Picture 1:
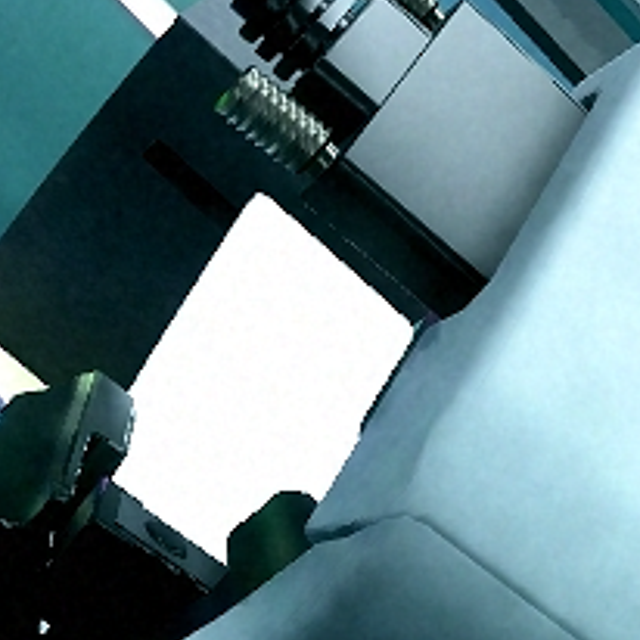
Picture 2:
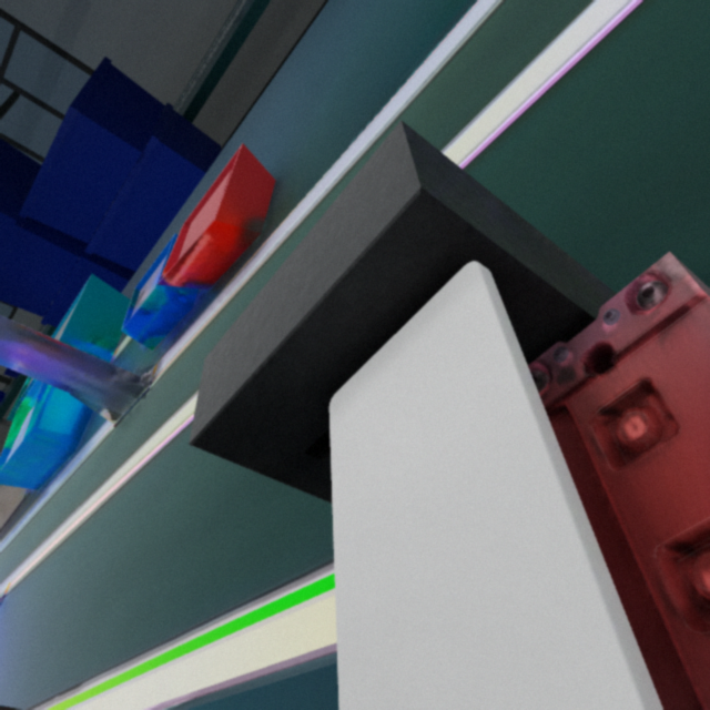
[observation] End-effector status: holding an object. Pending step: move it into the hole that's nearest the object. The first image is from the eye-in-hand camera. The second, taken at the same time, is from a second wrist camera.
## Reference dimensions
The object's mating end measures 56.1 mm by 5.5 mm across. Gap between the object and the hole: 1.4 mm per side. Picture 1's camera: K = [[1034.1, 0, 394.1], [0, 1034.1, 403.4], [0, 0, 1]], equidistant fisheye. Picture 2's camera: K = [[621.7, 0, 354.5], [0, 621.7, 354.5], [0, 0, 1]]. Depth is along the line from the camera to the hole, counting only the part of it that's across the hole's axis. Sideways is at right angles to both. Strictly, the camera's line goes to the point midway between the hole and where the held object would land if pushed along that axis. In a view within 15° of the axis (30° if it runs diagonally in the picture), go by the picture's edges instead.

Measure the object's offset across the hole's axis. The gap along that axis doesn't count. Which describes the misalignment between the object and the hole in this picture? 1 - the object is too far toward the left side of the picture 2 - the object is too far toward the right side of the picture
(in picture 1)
2
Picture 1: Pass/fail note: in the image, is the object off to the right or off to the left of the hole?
Off to the right
